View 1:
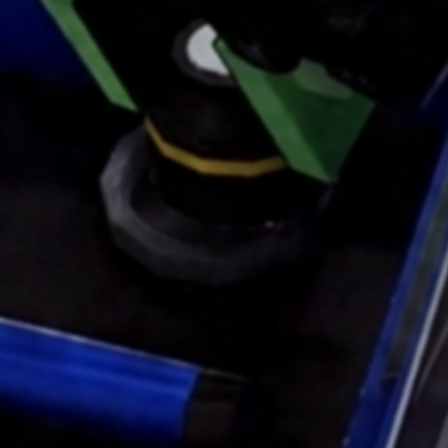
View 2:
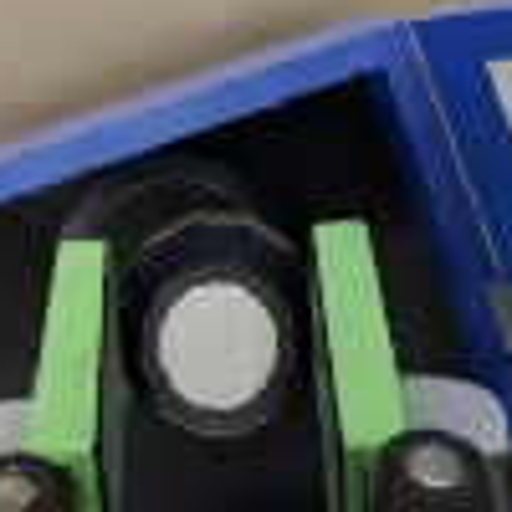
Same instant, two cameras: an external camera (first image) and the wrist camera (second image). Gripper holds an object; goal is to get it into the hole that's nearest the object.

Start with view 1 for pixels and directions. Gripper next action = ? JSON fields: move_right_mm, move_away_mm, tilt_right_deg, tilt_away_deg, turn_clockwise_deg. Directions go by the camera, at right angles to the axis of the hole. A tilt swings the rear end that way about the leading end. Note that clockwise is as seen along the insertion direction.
{"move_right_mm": -3.6, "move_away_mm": 6.0, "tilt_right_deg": -4, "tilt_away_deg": -4, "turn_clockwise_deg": 0}
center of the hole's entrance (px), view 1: (218, 175)
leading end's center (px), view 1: (240, 173)
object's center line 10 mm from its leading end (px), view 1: (238, 123)
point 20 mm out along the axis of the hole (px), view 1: (206, 83)
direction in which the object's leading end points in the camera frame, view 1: [0.13, 0.83, 0.55]
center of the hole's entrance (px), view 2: (175, 282)
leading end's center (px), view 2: (218, 307)
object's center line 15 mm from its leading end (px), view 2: (217, 329)
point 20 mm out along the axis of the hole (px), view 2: (168, 323)
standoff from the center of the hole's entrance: 5 mm
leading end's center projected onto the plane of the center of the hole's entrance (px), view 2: (218, 296)
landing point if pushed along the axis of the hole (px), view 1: (243, 197)
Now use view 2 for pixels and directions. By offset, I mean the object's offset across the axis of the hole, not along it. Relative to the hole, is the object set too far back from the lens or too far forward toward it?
Too far back from the lens, 2 mm.
